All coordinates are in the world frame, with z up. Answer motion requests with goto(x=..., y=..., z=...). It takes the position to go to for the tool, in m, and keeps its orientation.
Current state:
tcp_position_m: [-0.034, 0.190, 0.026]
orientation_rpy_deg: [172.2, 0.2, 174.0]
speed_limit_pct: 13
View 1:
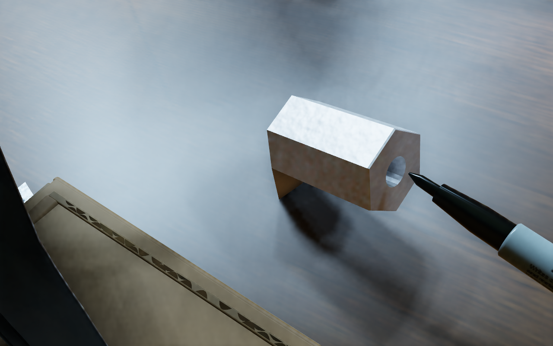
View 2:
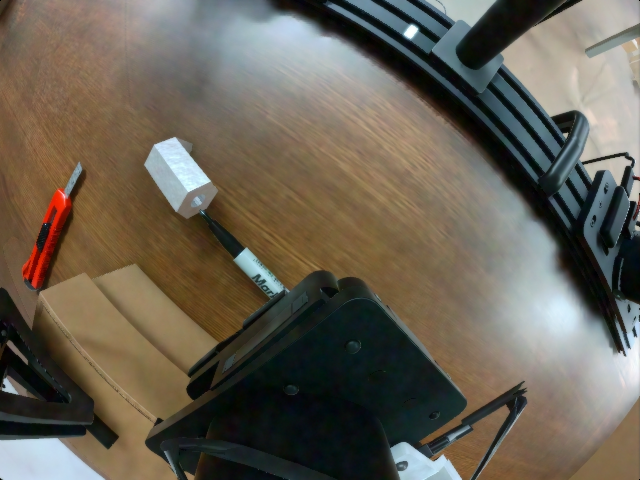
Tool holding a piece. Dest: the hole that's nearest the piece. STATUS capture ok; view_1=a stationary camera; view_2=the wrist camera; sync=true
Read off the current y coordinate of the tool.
0.190 m
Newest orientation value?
[172.2, 0.2, 174.0]
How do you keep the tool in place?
goto(x=-0.034, y=0.190, z=0.026)
